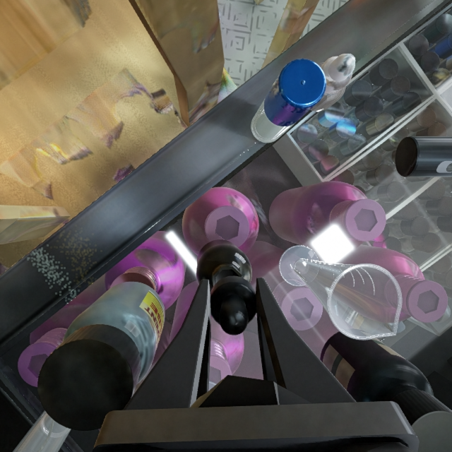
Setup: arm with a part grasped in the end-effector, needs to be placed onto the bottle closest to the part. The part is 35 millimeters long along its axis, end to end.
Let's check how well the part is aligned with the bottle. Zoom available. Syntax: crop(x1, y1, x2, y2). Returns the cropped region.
crop(180, 230, 280, 330)
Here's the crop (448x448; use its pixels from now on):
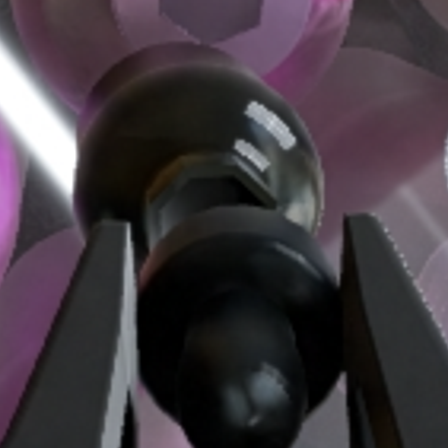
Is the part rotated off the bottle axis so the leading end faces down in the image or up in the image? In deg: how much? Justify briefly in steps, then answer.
Leading end at [237, 303]
30 mm back along its center line: [241, 406]
If it were straight, that would be at [270, 385]
The difference has a component of 21.1 px down in the image
At about 11.18 px/mm, that's 21.1 / 11.18 = 1.9 mm
Its tail end leans asin(1.9 / 30) = 4° that way, so its leading end points up in the image
=> up, 4°
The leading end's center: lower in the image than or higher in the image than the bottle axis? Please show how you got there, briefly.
Leading end at [237, 303], bottle at [213, 229]
Gap along the axis ≈ 28.9 mm
Pushed straight on, it lands at [215, 246]
Its miss has a component of 17.4 px down in the image
Scale that way ≈ 7.95 px/mm
Offset = 17.4 / 7.95 = 2.2 mm
=> lower
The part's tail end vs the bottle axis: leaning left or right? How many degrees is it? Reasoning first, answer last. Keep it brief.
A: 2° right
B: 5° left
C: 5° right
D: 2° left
Leading end at [237, 303]
30 mm back along its center line: [241, 406]
If it were straight, that would be at [270, 385]
The difference has a component of 28.8 px left
At about 11.27 px/mm, that's 28.8 / 11.27 = 2.6 mm
Its tail end leans asin(2.6 / 30) = 5° that way, so its leading end points right
=> B
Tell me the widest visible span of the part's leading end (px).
206 px
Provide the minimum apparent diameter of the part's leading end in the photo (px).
199 px
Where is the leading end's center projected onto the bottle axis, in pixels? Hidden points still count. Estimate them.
[235, 282]
